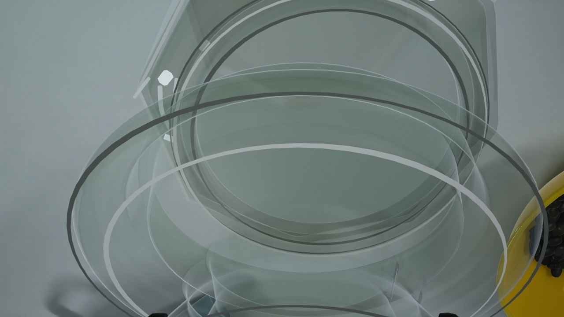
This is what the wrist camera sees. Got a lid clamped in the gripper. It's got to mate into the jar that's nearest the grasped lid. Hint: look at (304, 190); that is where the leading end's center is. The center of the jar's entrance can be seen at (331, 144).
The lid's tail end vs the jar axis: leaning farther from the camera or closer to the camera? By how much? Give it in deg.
12 degrees farther

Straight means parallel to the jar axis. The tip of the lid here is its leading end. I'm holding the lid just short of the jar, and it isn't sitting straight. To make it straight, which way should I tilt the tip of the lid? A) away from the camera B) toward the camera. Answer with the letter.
A

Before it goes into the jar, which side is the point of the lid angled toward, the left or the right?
It's angled toward the right.

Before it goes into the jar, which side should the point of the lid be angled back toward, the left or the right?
It should be angled back toward the left.

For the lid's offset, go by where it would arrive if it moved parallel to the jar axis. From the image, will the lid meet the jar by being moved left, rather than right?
No

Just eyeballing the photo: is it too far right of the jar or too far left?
It's too far left.

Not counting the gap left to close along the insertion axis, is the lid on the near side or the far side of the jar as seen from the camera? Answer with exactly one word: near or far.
near

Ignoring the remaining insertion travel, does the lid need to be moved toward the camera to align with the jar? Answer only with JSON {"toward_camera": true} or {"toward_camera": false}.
{"toward_camera": false}

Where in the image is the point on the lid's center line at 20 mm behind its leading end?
(303, 262)

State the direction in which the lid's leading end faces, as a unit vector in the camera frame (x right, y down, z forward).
[0.04, -0.73, 0.68]

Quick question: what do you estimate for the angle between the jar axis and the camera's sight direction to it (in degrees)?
34

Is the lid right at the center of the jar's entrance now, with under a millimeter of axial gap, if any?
no

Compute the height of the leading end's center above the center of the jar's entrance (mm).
35.9

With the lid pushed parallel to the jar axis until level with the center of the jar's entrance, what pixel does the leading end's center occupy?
(296, 114)
